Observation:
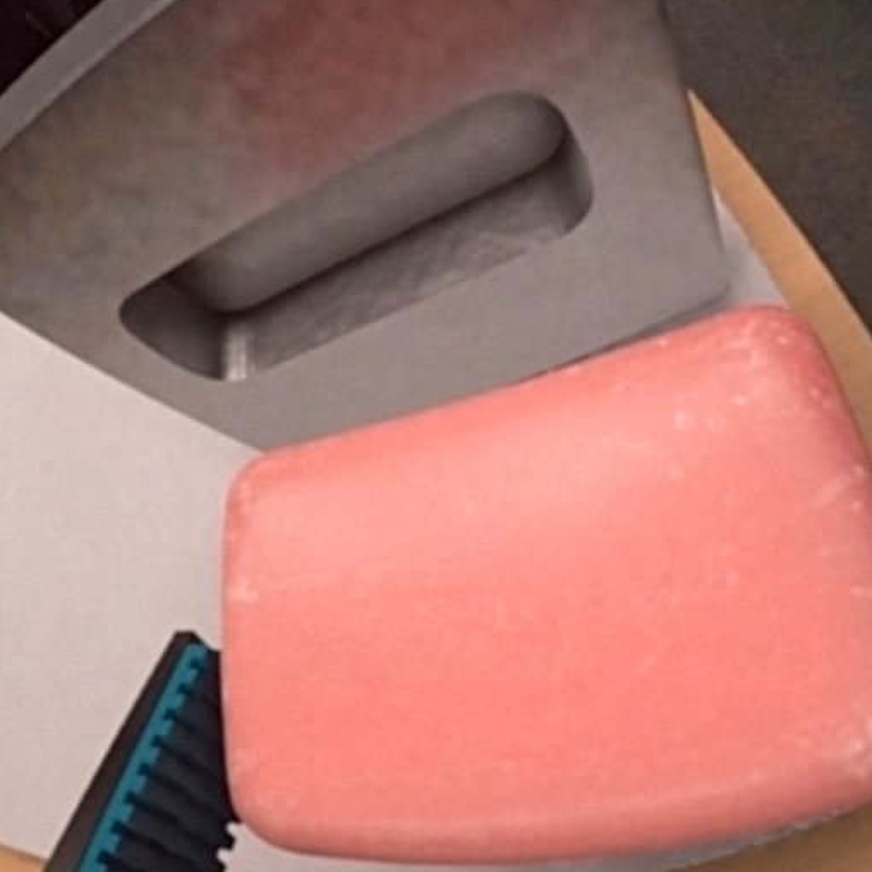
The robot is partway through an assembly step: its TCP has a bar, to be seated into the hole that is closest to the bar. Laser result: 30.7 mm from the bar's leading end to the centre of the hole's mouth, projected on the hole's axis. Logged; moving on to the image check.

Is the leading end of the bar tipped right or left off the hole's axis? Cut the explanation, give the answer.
Right
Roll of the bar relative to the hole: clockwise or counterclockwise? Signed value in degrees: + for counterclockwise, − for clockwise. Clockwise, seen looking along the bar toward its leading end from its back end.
-2
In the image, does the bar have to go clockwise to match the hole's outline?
No.
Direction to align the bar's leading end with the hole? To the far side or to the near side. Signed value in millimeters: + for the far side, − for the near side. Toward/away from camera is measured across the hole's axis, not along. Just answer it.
1
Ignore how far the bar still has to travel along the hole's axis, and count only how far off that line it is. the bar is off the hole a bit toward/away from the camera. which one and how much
toward, 1 mm
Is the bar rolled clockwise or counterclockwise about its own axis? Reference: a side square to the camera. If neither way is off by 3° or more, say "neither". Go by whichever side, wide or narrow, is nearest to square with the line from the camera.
Counterclockwise
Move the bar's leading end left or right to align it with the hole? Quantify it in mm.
19 mm left
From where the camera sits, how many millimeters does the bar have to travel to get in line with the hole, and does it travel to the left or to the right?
19 mm, to the left
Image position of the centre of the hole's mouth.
(340, 265)
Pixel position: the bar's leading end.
(504, 414)
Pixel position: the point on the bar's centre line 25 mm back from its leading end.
(534, 604)
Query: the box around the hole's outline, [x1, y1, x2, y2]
[124, 90, 594, 381]
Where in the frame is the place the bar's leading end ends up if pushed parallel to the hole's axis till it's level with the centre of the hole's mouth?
(460, 239)
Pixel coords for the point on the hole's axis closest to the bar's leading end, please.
(359, 445)
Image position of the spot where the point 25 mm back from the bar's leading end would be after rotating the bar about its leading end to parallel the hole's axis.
(552, 601)
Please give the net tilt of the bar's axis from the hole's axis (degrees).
5
